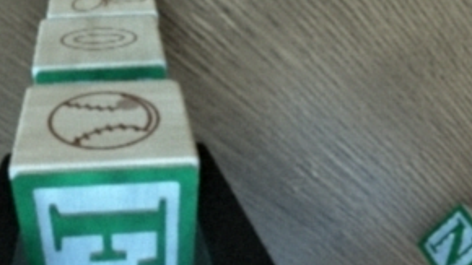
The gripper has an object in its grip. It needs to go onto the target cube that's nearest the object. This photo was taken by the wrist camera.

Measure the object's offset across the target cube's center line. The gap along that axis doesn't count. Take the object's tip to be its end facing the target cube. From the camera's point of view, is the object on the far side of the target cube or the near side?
The near side
